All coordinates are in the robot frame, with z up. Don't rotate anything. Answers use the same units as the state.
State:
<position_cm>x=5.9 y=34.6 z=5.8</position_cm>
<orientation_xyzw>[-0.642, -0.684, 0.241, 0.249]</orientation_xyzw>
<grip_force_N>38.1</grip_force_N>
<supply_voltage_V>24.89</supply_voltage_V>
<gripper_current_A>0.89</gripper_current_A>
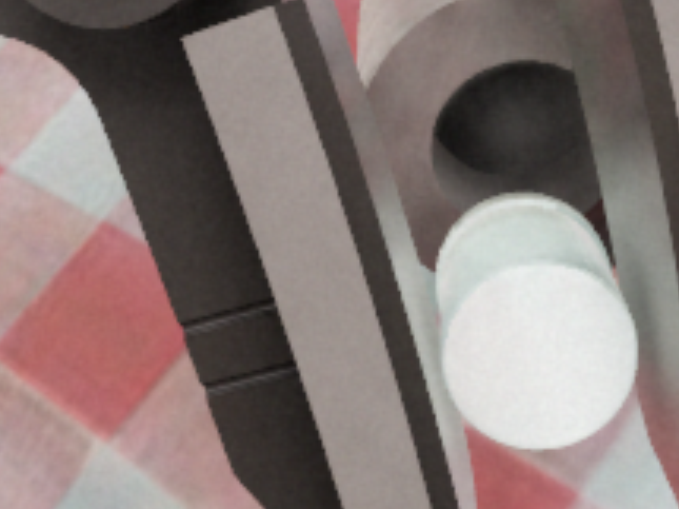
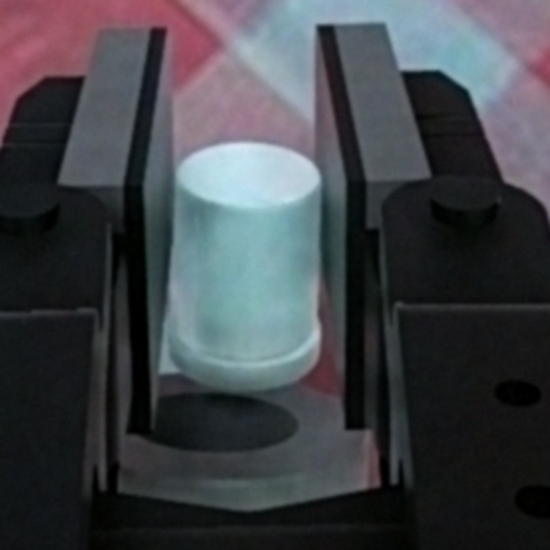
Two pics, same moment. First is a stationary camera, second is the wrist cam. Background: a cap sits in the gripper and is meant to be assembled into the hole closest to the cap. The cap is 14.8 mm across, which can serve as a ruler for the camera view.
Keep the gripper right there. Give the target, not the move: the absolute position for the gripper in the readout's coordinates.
x=5.9 y=34.6 z=5.8
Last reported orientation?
[-0.642, -0.684, 0.241, 0.249]
